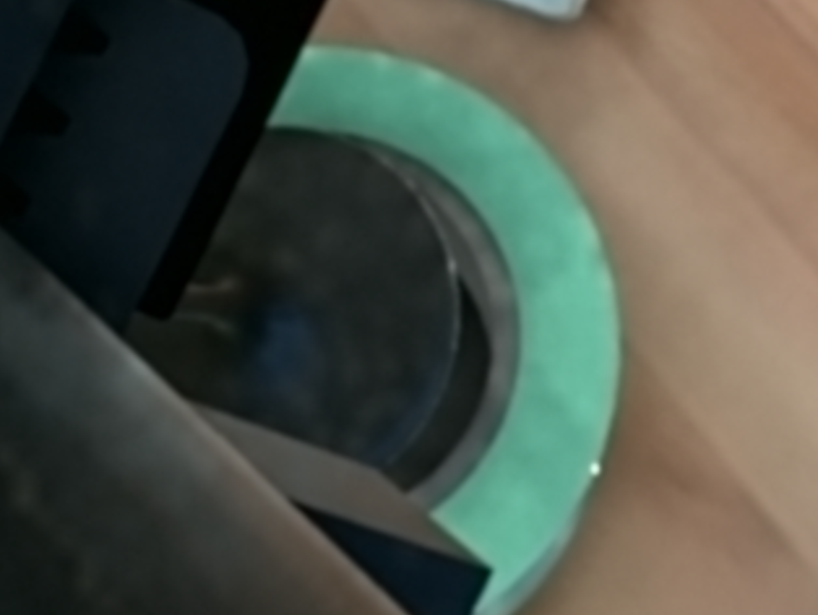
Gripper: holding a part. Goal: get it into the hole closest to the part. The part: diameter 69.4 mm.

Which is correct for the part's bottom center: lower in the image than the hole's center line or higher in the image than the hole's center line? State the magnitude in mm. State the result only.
0.9 mm higher
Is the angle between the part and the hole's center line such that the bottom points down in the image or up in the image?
Up
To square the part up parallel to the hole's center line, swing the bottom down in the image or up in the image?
Down
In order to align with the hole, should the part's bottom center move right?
Yes
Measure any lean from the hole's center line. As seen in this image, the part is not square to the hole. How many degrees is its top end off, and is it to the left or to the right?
11.0 degrees, to the left
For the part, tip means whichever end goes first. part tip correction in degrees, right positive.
-11.0
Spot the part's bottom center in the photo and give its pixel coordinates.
[278, 310]
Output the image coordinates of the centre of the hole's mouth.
[306, 331]
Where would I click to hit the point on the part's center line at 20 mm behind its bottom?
[246, 307]
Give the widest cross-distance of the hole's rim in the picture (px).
375
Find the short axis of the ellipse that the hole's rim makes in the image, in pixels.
365
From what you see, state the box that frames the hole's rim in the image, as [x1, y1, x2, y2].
[123, 154, 493, 524]
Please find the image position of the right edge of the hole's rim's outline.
[493, 327]
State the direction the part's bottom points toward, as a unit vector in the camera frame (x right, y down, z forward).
[0.27, 0.21, 0.94]
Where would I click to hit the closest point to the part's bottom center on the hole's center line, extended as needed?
[300, 314]
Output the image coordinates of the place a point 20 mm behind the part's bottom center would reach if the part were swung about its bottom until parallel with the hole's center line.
[267, 281]
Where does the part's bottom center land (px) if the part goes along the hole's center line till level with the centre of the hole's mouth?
[285, 327]
